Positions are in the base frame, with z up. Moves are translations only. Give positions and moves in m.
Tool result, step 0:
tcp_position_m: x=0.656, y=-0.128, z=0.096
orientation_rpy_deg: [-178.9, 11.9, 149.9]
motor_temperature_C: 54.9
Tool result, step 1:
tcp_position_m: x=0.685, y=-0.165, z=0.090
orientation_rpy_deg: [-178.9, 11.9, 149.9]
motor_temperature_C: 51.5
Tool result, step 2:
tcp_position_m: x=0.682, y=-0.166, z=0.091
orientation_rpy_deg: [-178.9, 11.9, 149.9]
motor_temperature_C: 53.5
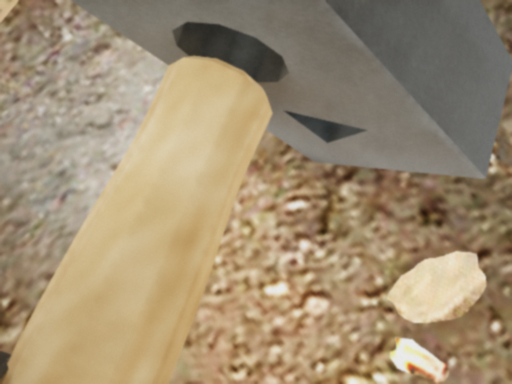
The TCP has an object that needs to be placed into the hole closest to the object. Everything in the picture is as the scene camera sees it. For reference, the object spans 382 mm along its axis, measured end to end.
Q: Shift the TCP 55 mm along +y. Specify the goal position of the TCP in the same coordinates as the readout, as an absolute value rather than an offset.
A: x=0.682, y=-0.111, z=0.091
